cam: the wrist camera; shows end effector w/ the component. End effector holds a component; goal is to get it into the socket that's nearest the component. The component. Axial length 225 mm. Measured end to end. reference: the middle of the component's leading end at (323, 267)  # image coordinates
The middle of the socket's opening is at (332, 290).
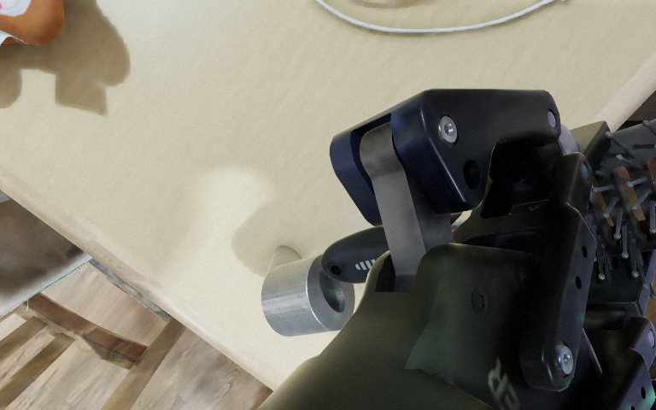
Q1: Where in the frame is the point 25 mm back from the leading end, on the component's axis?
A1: (357, 259)
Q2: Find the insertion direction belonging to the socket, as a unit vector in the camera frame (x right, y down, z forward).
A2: [-0.76, 0.28, 0.58]
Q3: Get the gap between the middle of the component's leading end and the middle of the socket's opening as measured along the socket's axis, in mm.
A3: 2.6
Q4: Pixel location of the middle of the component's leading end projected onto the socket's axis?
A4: (335, 290)
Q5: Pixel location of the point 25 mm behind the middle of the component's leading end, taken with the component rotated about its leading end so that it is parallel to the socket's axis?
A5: (358, 259)
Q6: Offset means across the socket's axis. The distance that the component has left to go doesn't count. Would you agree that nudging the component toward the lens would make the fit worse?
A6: Yes
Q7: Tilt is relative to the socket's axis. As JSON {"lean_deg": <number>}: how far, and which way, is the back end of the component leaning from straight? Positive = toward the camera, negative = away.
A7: {"lean_deg": 2}
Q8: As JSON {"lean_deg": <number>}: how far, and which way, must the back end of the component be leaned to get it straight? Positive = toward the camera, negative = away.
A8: {"lean_deg": -2}
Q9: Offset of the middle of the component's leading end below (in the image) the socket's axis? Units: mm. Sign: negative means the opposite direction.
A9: -14.1
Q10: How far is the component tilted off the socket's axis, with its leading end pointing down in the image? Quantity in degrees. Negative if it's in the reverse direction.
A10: 0
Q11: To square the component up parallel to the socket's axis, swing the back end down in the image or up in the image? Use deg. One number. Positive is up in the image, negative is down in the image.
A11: 0
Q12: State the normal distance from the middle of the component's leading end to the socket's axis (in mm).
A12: 15.7
